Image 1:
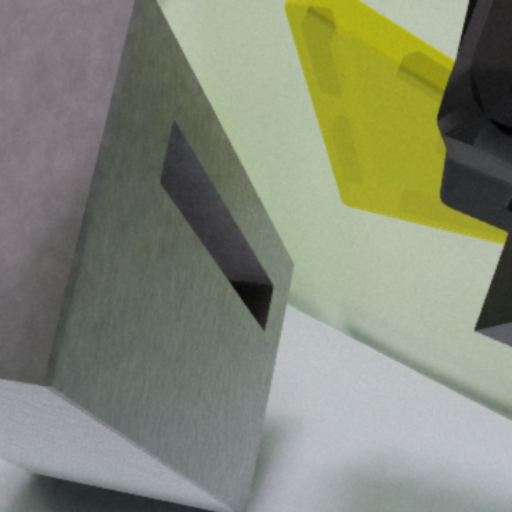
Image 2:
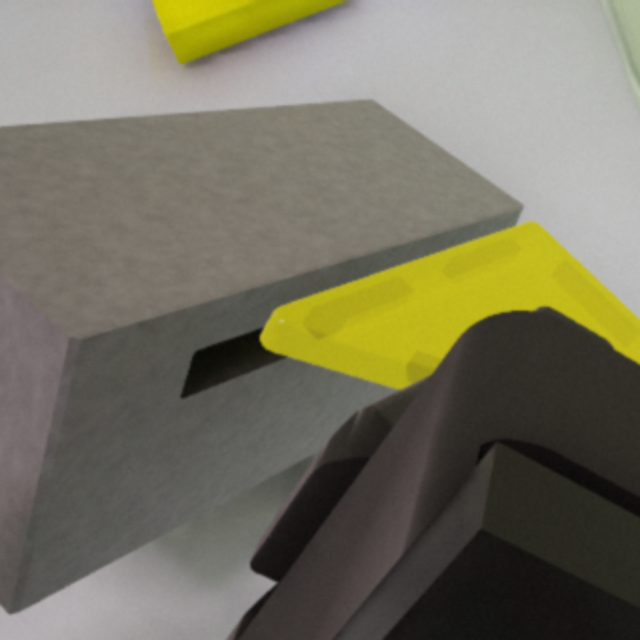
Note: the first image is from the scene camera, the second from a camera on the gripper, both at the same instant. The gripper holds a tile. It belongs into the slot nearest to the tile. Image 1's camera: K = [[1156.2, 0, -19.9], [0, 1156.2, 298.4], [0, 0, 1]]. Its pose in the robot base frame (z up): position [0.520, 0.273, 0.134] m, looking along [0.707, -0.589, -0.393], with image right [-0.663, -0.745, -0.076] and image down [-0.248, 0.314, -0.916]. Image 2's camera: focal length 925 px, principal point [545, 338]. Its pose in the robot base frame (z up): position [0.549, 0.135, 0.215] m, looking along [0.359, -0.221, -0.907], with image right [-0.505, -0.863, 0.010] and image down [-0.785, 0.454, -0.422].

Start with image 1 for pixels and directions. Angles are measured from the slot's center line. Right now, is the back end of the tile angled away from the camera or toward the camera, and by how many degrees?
Toward the camera, 3 degrees
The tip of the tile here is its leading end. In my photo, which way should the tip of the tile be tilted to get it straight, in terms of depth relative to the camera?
Toward the camera
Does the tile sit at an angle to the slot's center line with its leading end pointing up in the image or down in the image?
up
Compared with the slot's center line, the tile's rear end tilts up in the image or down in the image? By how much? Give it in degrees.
down, 9 deg
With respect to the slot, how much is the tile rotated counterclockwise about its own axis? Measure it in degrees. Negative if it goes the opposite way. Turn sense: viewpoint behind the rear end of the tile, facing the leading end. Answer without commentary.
-1
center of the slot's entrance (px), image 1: [226, 243]
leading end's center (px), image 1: [322, 106]
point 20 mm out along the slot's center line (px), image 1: [350, 255]
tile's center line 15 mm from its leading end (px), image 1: [417, 126]
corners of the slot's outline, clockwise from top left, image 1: [173, 118], [273, 286], [264, 332], [159, 181]
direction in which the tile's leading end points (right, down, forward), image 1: [-0.84, -0.28, 0.47]
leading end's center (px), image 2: [420, 266]
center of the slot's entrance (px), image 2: [352, 314]
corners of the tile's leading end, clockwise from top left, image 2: [269, 308], [534, 218], [519, 239], [252, 337]
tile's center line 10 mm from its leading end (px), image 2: [464, 309]
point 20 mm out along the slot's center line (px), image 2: [434, 378]
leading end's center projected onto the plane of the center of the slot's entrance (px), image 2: [361, 222]
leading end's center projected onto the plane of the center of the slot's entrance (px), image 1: [241, 102]
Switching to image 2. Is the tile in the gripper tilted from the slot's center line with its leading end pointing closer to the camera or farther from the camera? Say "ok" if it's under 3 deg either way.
closer
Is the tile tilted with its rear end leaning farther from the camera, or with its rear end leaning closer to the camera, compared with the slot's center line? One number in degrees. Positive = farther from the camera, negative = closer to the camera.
6
